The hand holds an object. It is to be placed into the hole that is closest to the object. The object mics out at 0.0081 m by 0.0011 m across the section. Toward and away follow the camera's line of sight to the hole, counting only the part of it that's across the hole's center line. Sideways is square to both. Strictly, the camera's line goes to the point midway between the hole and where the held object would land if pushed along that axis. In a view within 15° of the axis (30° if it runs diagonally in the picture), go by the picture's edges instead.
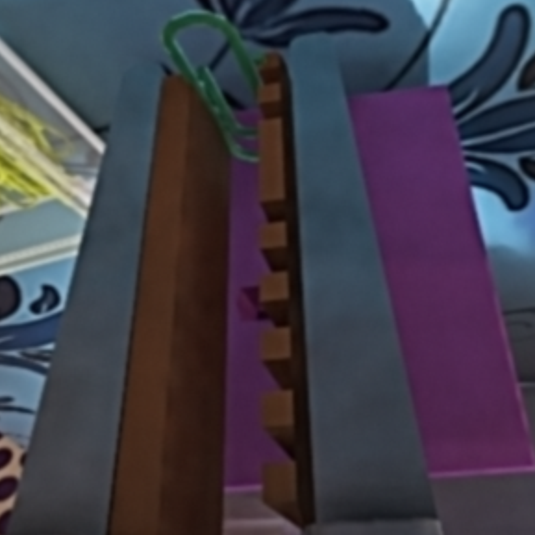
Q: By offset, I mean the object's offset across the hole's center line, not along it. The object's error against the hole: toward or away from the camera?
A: Away

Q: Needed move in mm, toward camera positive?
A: 7 mm

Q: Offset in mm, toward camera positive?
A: -7 mm

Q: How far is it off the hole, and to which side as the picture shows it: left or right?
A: 7 mm to the right

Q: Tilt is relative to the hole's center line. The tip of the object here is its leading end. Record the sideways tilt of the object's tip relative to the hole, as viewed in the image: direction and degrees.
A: Right, 3°

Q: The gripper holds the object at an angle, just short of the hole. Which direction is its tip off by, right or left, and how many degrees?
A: Right, 3 degrees
